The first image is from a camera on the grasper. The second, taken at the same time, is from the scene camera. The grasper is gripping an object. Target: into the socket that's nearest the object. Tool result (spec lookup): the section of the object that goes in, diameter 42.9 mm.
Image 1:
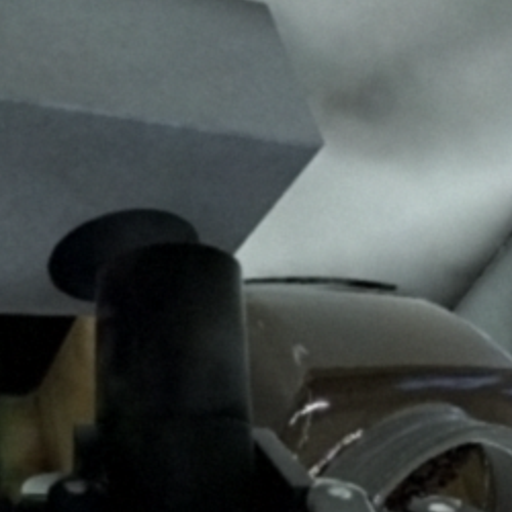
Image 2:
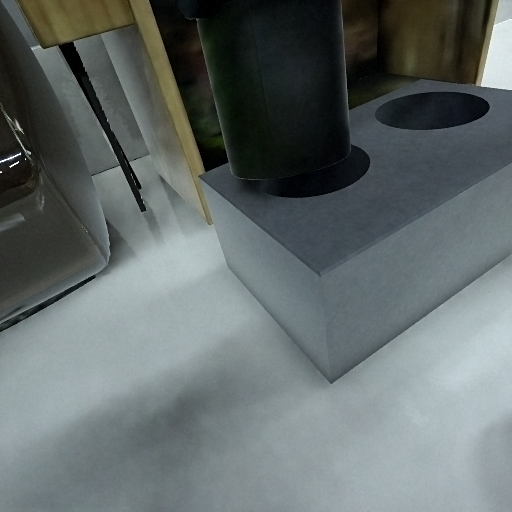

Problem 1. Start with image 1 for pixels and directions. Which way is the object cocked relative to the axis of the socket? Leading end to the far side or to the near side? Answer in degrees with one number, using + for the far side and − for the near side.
-7

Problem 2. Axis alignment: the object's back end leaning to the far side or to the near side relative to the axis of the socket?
Far side

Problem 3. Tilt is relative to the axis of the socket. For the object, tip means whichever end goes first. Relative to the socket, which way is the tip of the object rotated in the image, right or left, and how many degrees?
Right, 10 degrees

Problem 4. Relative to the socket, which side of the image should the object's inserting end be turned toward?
Left
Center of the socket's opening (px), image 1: (123, 261)
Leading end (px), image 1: (167, 276)
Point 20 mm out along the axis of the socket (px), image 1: (135, 318)
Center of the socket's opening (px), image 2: (308, 166)
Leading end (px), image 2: (289, 160)
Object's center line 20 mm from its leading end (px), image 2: (280, 101)
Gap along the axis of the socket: 8.0 mm
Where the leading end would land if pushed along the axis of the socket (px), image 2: (292, 180)
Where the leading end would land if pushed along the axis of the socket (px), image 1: (162, 254)

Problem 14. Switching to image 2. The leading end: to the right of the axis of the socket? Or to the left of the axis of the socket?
Left

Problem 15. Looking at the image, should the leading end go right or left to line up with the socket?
Right
